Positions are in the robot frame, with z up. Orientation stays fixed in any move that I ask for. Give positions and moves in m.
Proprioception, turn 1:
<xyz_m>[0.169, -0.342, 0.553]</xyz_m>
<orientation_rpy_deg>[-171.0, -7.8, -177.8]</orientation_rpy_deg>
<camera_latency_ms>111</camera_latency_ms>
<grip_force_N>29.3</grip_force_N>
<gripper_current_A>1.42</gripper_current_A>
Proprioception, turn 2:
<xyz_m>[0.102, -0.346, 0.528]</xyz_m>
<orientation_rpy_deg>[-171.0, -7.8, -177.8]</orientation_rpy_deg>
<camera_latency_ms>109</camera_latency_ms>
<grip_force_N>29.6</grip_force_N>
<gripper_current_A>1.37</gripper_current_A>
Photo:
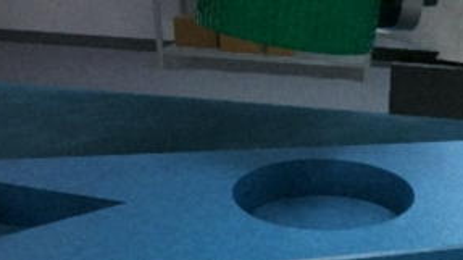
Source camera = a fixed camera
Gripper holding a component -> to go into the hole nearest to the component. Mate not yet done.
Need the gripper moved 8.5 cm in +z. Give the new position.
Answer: [0.102, -0.346, 0.613]
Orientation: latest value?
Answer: [-171.0, -7.8, -177.8]
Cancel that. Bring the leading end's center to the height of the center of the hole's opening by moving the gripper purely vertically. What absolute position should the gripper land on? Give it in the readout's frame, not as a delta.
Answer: [0.102, -0.346, 0.496]
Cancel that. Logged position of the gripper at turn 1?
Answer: [0.169, -0.342, 0.553]
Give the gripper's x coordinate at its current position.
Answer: 0.102
